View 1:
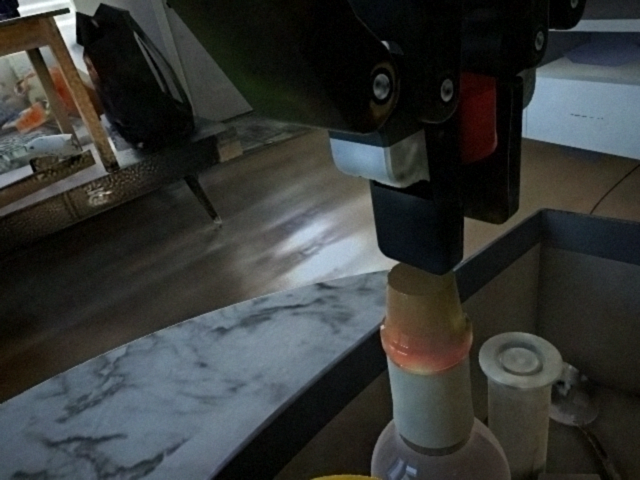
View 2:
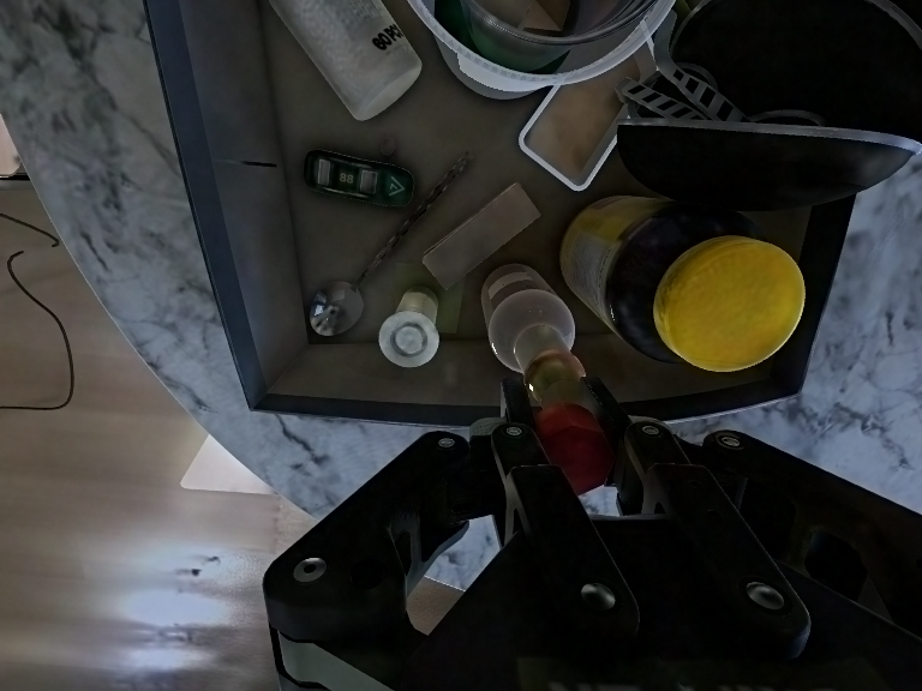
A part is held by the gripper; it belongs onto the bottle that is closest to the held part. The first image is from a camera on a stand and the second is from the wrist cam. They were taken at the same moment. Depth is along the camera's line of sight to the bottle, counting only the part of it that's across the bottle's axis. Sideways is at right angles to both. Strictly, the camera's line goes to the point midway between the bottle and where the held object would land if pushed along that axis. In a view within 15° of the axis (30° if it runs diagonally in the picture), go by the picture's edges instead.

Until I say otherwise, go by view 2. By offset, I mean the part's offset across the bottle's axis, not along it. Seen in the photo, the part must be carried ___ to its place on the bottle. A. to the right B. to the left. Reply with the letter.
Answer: A
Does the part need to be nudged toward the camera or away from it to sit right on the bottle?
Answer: Away from it
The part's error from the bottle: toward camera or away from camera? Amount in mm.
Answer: Toward camera, 7.7 mm.
